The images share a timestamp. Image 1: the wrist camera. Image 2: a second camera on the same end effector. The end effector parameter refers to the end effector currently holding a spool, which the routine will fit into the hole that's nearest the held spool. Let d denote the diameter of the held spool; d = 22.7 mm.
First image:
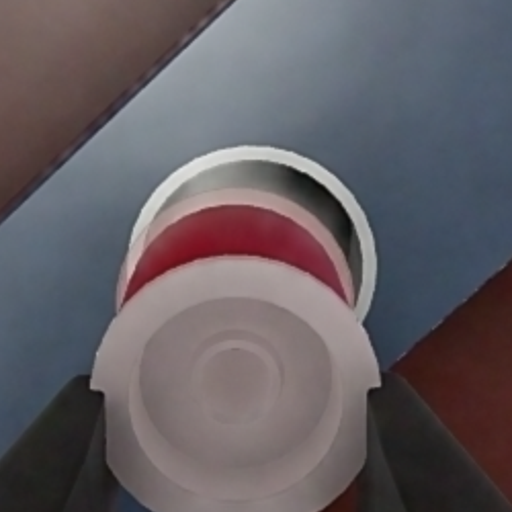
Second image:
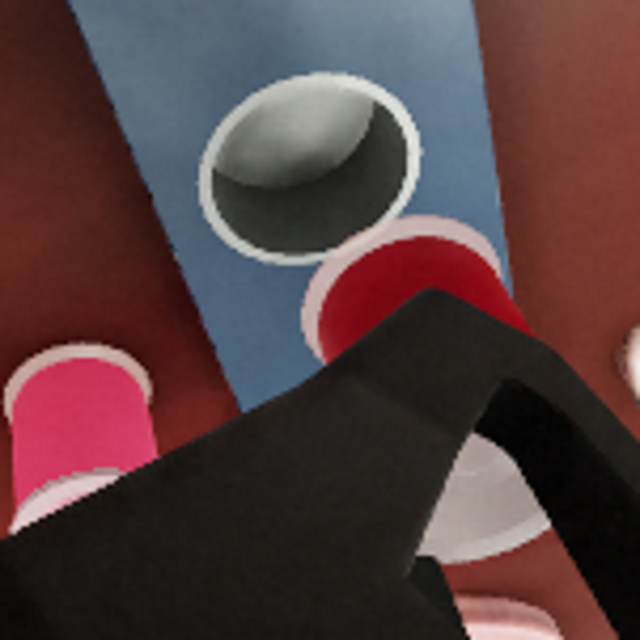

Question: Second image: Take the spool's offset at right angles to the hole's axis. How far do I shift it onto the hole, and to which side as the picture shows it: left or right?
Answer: 3.7 mm to the left
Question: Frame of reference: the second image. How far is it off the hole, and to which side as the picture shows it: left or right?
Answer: 3.7 mm to the right
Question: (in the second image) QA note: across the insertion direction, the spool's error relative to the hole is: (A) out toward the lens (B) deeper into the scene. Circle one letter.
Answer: B
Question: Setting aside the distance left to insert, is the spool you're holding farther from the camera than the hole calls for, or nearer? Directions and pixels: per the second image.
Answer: Farther
